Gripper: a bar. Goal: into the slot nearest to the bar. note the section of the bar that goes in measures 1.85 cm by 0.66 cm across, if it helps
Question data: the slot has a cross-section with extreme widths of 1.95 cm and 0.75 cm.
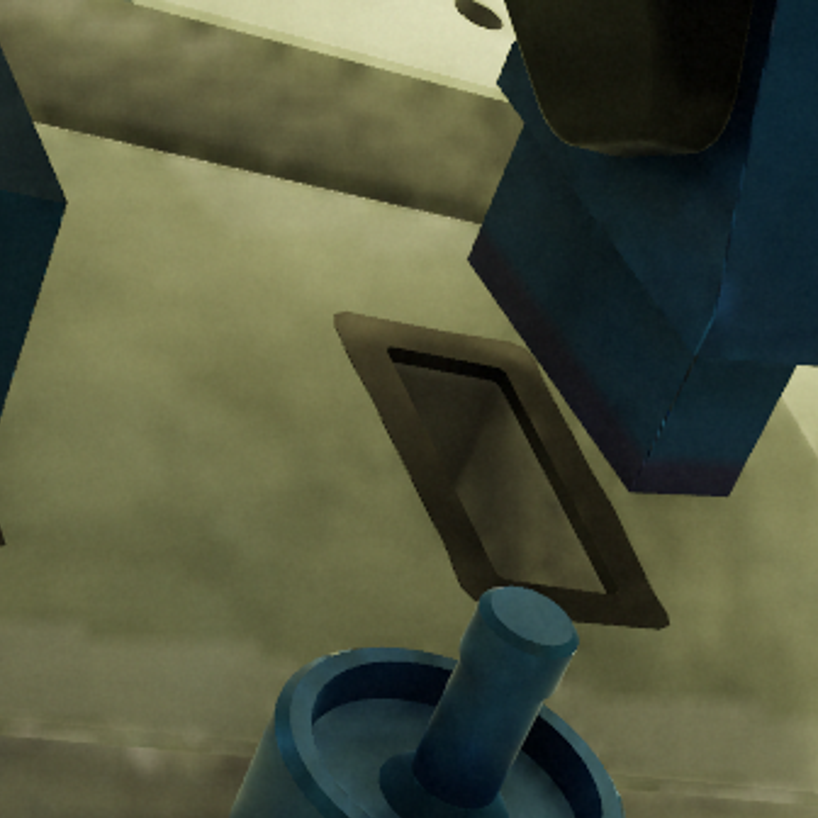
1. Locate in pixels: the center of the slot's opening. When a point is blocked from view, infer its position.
(501, 468)
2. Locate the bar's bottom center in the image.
(597, 377)
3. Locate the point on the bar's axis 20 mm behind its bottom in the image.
(753, 44)
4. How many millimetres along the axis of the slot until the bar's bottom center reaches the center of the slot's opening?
7.2 mm
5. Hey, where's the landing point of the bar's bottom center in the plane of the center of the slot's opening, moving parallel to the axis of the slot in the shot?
(546, 484)
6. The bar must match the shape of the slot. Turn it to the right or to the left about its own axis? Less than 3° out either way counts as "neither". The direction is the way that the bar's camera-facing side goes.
Left
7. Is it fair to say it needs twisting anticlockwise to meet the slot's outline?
No
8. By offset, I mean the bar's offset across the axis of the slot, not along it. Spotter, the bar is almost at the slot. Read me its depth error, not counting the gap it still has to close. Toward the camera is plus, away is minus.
-0.8 mm
